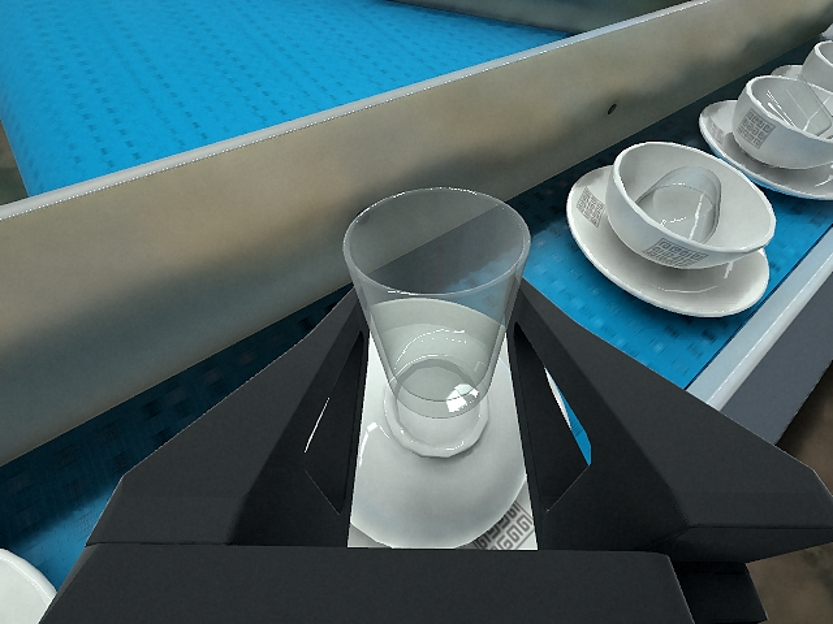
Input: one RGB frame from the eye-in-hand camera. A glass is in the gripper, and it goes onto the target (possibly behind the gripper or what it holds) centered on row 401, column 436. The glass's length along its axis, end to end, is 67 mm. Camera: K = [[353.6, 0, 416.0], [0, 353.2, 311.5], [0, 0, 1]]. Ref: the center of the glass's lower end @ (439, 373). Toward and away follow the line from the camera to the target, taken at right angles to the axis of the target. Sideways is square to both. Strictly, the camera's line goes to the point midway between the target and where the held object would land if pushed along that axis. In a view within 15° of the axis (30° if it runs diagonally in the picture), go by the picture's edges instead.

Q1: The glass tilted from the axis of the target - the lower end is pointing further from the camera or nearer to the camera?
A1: nearer
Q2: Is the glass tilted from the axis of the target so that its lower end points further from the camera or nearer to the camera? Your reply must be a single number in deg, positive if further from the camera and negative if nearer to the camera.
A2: -8
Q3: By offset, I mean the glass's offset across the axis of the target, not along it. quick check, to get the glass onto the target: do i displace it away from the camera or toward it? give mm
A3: toward the camera, 5.3 mm
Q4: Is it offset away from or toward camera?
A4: Away
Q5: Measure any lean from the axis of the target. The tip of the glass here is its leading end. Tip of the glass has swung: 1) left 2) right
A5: 2
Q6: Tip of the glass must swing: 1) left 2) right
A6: 1
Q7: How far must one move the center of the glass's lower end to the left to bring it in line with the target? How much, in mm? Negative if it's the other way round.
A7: -3.7
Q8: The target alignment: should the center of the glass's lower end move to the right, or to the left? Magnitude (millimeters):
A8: 3.7 mm right
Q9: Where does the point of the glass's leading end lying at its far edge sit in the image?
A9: (457, 338)
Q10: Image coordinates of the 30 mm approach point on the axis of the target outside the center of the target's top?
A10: (448, 376)
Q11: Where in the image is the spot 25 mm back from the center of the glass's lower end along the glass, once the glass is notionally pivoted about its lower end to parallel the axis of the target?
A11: (450, 347)
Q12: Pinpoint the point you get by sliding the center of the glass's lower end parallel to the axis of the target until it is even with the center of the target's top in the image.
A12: (433, 386)
